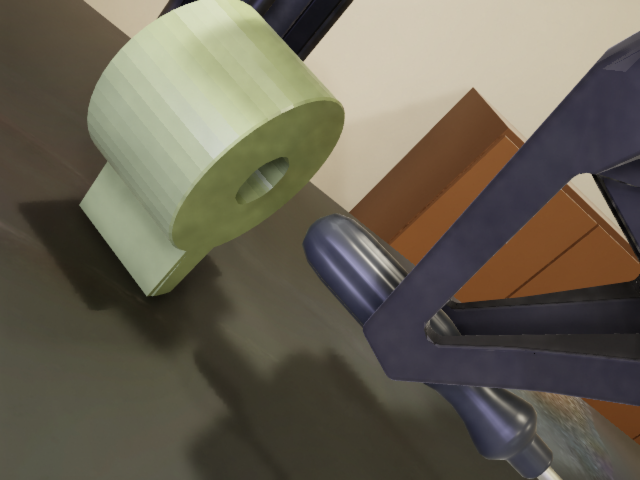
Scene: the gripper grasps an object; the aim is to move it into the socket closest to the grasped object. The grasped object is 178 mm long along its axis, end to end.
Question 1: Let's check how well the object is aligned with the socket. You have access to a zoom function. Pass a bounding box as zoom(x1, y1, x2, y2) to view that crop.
zoom(200, 110, 430, 340)
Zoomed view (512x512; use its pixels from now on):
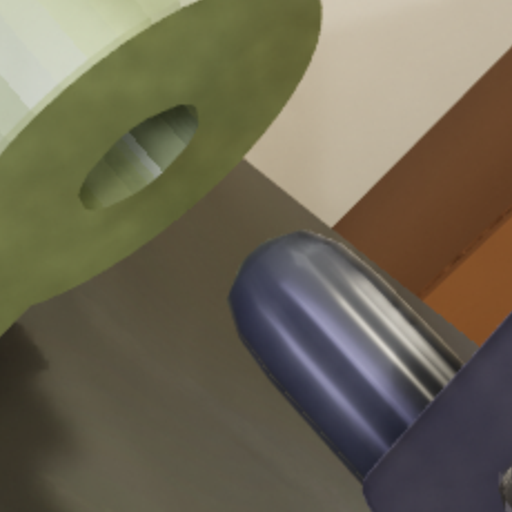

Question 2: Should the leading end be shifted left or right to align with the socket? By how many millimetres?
3.1 mm left

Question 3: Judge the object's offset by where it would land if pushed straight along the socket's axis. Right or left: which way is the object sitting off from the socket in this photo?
right

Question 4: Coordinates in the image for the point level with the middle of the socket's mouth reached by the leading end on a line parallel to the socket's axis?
(151, 132)

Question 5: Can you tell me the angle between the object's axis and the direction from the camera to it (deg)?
81

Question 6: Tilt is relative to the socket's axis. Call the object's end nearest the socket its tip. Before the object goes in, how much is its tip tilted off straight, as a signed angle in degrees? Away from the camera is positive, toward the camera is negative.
-4°

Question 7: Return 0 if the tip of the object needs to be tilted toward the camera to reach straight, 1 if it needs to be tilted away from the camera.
1

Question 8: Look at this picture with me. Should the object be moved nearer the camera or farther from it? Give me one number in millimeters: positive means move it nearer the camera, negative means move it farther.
-4.3 mm

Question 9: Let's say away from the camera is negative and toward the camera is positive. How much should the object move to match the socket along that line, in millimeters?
-4.3 mm

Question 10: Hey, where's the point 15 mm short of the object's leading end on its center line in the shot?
(342, 348)

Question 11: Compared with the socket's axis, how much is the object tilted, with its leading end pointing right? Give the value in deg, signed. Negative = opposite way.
-2

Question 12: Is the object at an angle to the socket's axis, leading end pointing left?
Yes

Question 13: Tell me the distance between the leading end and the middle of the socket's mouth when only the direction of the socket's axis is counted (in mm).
19.6

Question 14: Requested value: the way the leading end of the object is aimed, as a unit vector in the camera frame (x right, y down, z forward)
[-0.67, -0.73, 0.13]

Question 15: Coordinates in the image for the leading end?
(254, 253)
